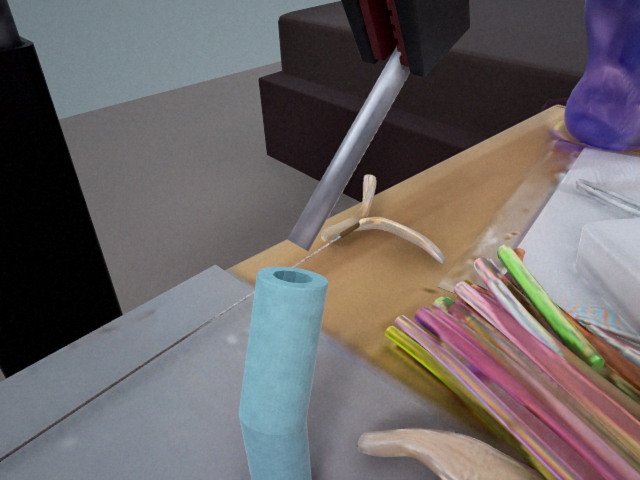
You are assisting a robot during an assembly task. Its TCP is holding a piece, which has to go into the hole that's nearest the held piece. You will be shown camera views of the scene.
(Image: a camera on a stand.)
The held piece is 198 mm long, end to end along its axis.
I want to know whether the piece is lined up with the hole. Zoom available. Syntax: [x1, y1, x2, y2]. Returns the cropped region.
[210, 110, 410, 310]
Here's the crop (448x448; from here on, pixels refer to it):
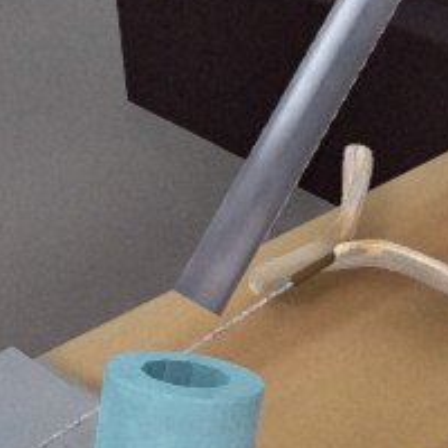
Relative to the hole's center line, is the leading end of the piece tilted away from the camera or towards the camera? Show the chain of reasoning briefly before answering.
If it were straight, the piece would be seen about 78° from end-on
It's seen about 89° from end-on
Its tail end leans 89 - 78 = 11° away from the camera, so its leading end points towards the camera
=> towards
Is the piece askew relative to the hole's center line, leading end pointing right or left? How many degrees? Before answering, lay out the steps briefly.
Leading end at [196, 304]
30 mm back along its center line: [315, 94]
If it were straight, that would be at [231, 61]
The difference has a component of 89.1 px right
At about 8.19 px/mm, that's 89.1 / 8.19 = 10.9 mm
Its tail end leans asin(10.9 / 30) = 21° that way, so its leading end points left
=> 21° left
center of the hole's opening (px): [186, 373]
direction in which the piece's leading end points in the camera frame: [-0.49, 0.87, -0.01]
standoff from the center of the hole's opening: 9.1 mm
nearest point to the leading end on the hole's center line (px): [196, 303]
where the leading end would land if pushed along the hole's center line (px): [186, 374]
